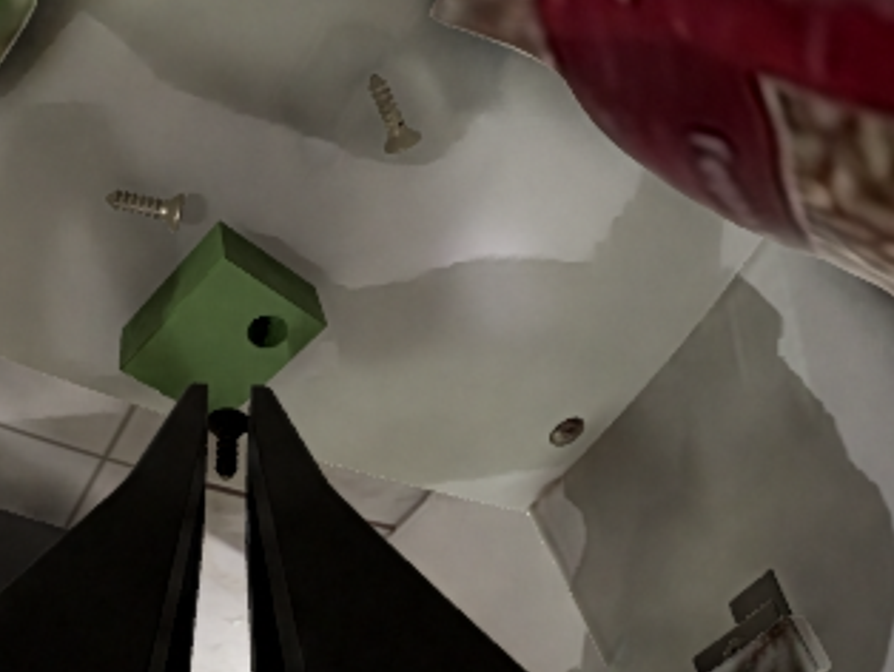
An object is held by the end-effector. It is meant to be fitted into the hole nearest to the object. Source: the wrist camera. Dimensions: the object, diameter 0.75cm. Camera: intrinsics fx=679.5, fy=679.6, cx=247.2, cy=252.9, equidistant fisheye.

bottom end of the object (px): (228, 420)
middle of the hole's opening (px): (267, 331)
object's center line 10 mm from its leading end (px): (226, 468)
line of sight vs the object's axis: 51.1°
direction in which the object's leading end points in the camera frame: [0.01, -0.60, 0.80]
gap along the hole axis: 24.9 mm
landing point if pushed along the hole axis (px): (218, 332)
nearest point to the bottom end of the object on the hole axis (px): (286, 419)

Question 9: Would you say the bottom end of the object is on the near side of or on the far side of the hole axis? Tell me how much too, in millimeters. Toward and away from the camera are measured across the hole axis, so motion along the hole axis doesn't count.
near side, 1.9 mm

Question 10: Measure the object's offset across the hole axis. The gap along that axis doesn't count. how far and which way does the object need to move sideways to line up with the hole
9.8 mm right

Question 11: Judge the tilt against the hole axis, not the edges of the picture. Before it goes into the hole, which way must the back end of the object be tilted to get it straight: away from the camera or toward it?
The back end must be tilted 5.2° toward the camera.

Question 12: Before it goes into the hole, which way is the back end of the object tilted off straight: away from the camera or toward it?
The back end is tilted 5.2° away from the camera.

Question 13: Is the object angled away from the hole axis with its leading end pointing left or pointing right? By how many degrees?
right, 7.0°
